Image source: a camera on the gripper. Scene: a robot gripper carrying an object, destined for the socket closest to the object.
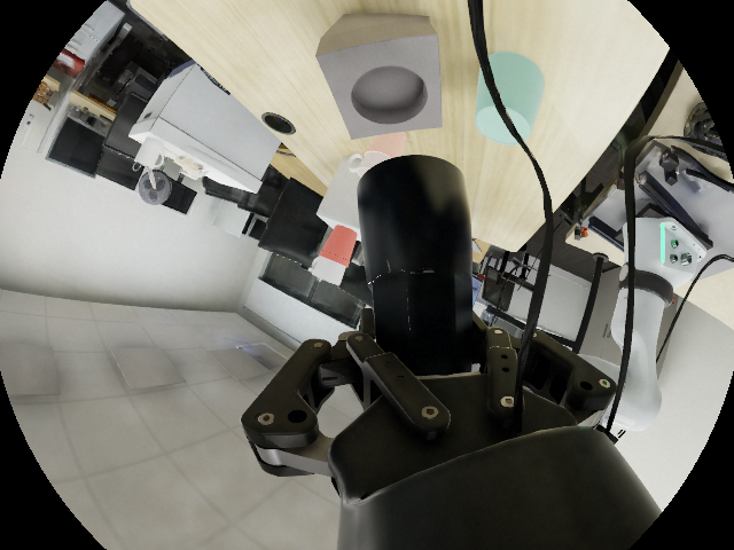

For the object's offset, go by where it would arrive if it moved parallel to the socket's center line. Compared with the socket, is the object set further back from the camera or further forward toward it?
Further forward
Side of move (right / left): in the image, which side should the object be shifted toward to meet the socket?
Left
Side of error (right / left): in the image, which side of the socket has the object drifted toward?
Right
